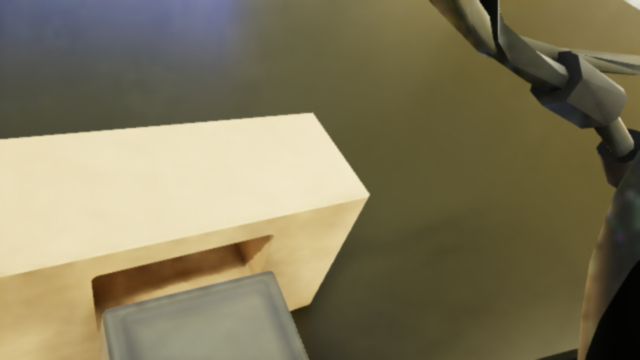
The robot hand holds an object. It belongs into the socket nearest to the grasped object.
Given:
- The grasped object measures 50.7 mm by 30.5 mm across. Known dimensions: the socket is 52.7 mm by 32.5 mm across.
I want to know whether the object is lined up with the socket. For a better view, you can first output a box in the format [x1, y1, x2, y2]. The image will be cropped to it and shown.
[0, 0, 360, 360]
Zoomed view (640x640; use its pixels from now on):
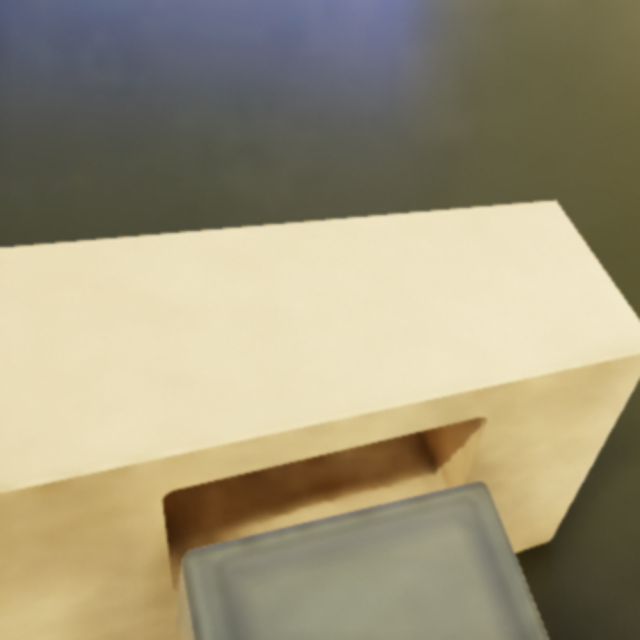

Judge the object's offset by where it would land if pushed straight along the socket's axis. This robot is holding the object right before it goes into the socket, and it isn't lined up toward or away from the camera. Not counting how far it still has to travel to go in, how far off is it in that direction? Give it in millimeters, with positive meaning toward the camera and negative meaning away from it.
-6.5 mm

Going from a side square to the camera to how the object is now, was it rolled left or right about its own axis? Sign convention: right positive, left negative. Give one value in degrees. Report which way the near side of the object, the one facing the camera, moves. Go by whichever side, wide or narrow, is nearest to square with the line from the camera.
15

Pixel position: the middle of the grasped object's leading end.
[334, 545]

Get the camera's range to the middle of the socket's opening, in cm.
14.6 cm

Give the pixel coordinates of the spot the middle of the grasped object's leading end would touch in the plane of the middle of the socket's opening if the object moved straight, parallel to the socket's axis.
[327, 523]

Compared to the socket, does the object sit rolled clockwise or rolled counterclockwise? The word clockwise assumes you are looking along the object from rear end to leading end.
clockwise

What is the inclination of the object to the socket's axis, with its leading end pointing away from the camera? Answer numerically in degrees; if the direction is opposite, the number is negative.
-6

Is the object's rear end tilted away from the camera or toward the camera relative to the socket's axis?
away

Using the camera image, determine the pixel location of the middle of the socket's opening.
[334, 502]

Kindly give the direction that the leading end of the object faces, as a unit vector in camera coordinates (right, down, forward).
[-0.40, -0.79, 0.47]

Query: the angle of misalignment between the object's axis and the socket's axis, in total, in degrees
6 degrees
